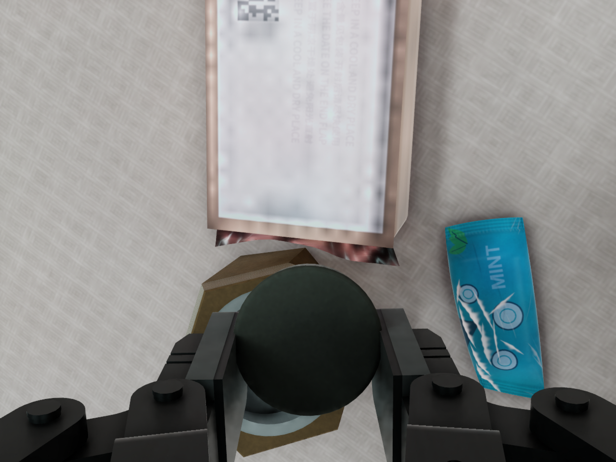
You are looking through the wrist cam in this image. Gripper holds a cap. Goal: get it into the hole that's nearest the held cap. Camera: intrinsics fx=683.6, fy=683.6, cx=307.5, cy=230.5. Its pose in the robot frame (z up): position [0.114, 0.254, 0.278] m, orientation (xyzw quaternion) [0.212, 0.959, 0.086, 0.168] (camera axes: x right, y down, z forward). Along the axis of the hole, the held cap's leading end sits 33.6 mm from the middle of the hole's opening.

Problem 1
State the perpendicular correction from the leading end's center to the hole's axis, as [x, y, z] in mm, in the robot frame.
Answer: [8.7, 11.3, 5.1]

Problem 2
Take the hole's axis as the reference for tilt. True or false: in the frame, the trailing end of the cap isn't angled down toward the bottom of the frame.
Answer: True

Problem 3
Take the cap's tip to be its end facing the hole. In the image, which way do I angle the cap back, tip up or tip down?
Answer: Tip up

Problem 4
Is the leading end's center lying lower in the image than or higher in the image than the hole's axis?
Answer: Higher

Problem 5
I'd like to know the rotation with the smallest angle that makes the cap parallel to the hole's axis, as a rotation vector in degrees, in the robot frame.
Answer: [-6, -9, -4]

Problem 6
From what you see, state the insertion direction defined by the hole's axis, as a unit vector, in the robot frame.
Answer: [0.51, 0.00, -0.86]

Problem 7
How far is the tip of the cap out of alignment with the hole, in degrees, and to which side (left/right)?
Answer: 11 degrees, right

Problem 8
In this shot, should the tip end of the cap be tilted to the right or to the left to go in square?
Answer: It should be tilted to the left.
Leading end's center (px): (308, 328)
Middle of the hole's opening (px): (272, 361)
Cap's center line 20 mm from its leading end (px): (307, 339)
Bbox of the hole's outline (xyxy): [209, 299, 333, 424]
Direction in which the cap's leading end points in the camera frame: [0.01, 0.03, 1.00]
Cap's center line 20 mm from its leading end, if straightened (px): (326, 343)
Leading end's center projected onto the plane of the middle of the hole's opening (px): (286, 310)
